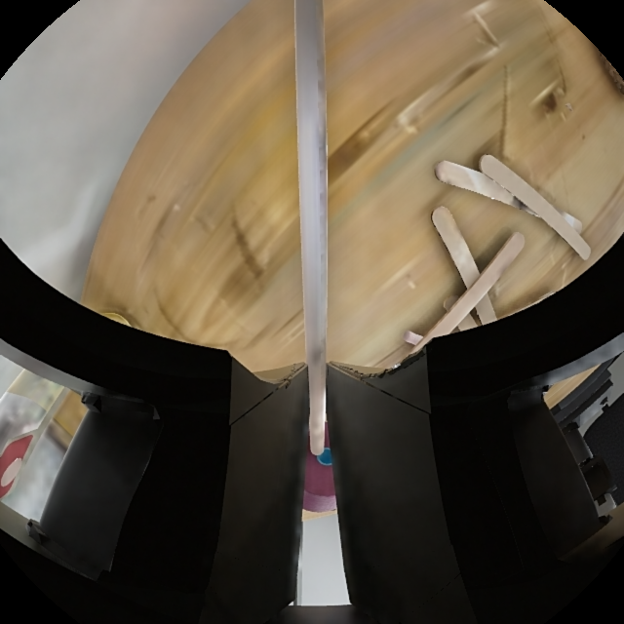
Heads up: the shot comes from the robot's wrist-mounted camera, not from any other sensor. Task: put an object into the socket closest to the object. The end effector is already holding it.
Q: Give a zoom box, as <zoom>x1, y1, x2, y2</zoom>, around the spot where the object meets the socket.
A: <zoom>270, 380, 370, 480</zoom>
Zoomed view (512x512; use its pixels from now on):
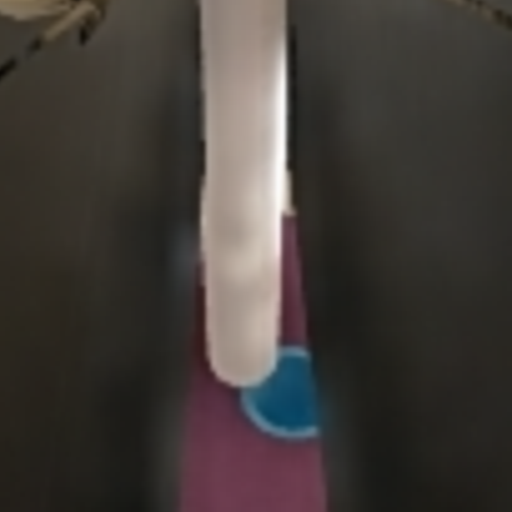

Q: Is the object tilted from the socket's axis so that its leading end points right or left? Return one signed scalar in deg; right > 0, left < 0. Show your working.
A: Leading end at (243, 358)
30 mm back along its center line: (241, 201)
If it were straight, that would be at (291, 203)
The difference has a component of 47.5 px left
At about 11.56 px/mm, that's 47.5 / 11.56 = 4.1 mm
Its back end leans asin(4.1 / 30) = 8° that way, so its leading end points right
Final answer: 8

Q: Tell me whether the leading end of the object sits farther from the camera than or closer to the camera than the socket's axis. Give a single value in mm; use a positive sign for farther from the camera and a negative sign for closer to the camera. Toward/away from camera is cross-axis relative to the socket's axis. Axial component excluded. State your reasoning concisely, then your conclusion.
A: Leading end at (243, 358), socket at (292, 392)
Gap along the axis ≈ 2.3 mm
Pushed straight in, it lands at (240, 368)
Its miss has a component of 6.9 px farther from the camera
Scale that way ≈ 8.22 px/mm
Offset = 6.9 / 8.22 = 0.8 mm
Final answer: 0.8
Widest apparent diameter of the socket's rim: 86 px
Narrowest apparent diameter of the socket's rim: 74 px
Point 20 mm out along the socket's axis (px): (328, 300)
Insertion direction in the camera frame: [-0.12, 0.83, 0.54]
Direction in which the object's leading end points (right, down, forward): [0.02, 0.84, 0.54]
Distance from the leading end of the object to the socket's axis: 6.0 mm
